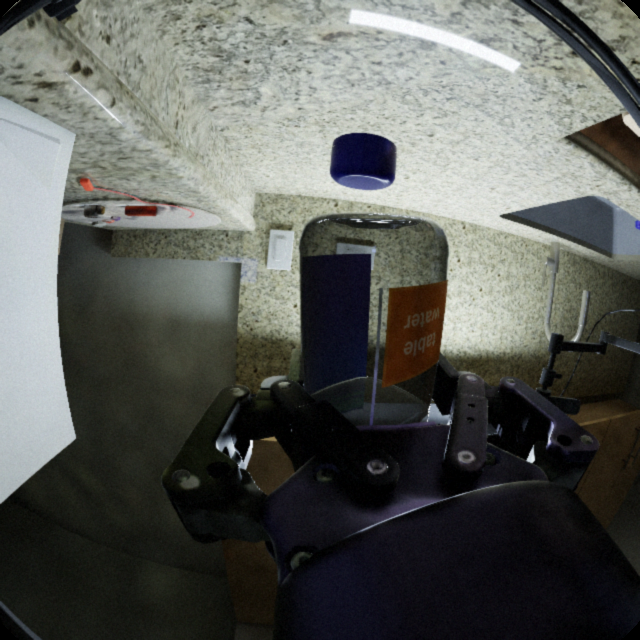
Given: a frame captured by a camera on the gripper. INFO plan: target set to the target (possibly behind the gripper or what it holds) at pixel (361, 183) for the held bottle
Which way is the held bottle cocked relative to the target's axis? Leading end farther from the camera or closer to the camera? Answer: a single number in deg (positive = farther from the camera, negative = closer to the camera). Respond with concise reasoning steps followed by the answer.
If it were straight, the held bottle would be seen about 78° from end-on
It's seen about 87° from end-on
Its rear end leans 87 - 78 = 9° farther from the camera, so its leading end points closer to the camera
Answer: -9
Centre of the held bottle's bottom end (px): (375, 215)
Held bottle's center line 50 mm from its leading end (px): (371, 321)
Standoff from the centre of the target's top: 15.2 mm
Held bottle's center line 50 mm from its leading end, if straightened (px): (364, 324)
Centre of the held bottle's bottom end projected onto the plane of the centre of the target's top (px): (377, 184)
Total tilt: 10 degrees
